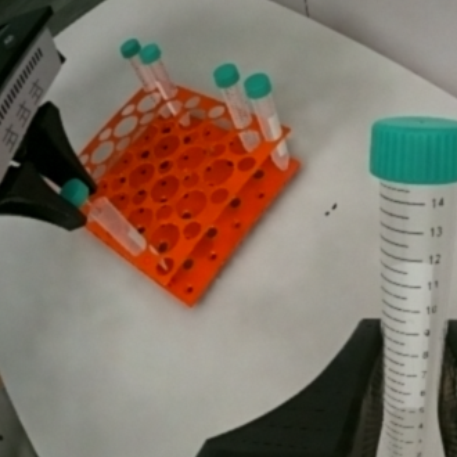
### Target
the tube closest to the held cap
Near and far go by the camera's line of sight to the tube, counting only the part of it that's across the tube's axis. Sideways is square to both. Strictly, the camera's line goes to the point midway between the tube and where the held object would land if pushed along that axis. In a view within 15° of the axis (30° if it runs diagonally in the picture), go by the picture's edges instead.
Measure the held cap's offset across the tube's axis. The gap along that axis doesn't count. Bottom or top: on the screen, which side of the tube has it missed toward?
bottom
